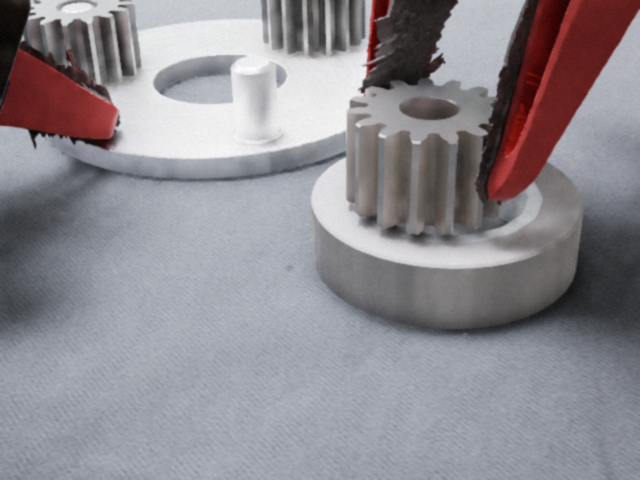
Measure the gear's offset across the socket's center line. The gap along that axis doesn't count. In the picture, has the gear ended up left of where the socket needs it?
Yes
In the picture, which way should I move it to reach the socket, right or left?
right
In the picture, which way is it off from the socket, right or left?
left
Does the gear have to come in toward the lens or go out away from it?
out
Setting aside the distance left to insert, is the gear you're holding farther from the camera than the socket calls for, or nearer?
Nearer
